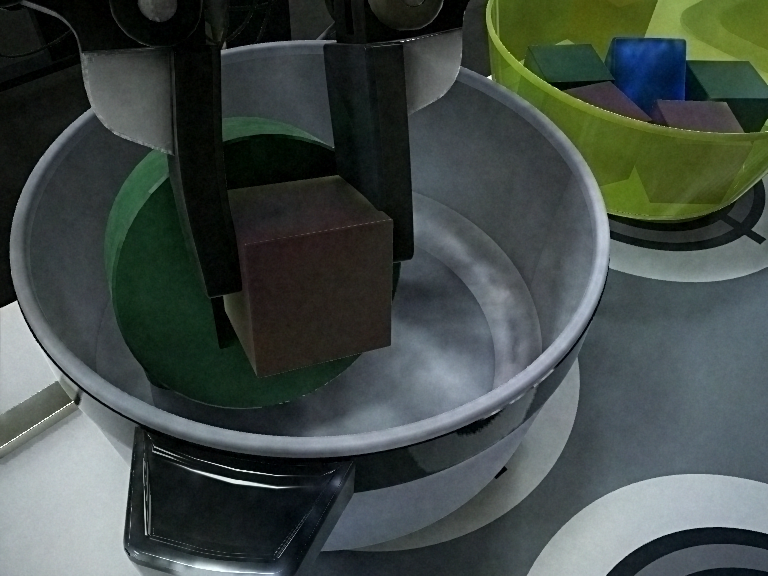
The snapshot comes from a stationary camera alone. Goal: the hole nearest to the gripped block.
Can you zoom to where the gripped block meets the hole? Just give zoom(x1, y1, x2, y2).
zoom(20, 60, 440, 480)
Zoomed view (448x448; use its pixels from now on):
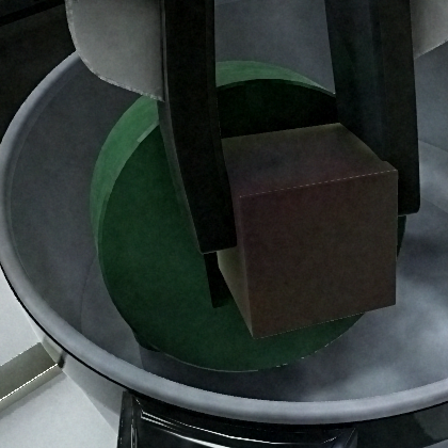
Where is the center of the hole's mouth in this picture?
(267,237)
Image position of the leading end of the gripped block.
(278,195)
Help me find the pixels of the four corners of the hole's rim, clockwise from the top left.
(192,190), (322,165), (331,278), (212,308)
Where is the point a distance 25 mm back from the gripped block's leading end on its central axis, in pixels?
(325,255)
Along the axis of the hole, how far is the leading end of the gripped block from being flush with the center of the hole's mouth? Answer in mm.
8.0 mm
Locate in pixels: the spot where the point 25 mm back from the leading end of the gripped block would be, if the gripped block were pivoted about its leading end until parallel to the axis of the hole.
(325,247)
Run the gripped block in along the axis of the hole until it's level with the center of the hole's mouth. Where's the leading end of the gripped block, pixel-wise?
(266,182)
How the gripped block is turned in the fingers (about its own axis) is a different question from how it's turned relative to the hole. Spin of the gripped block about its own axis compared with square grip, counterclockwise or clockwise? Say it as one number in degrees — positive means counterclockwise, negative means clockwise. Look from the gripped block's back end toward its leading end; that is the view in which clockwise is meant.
-1
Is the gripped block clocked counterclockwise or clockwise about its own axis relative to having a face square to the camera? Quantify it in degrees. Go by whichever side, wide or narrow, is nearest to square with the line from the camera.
clockwise, 30°
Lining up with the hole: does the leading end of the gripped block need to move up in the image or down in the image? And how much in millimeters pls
down, 11.7 mm
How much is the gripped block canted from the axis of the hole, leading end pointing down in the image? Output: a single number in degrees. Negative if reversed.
-3
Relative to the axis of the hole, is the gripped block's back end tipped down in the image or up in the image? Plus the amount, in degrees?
down, 3°
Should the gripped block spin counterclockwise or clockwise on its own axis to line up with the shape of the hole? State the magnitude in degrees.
counterclockwise, 1°
